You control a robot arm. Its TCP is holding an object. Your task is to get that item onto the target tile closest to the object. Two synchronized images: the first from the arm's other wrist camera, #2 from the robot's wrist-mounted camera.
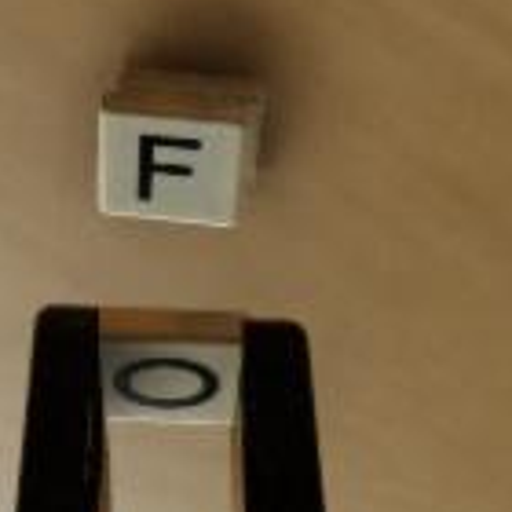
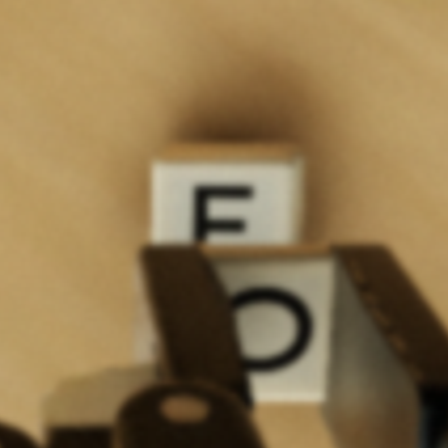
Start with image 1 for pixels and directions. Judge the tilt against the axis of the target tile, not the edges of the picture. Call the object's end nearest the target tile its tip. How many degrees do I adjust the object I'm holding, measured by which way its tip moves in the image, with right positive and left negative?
5.7°

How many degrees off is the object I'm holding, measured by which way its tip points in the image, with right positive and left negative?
-5.7°

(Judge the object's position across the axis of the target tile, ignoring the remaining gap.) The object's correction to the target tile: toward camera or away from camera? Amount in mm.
Toward camera, 5 mm.

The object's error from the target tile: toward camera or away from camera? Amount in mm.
Away from camera, 5 mm.

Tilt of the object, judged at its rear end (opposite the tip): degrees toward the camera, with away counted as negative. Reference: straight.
-8.9°

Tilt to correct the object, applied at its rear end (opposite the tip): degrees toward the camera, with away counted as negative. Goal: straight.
8.9°

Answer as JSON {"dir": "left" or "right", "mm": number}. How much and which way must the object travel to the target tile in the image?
{"dir": "left", "mm": 2}
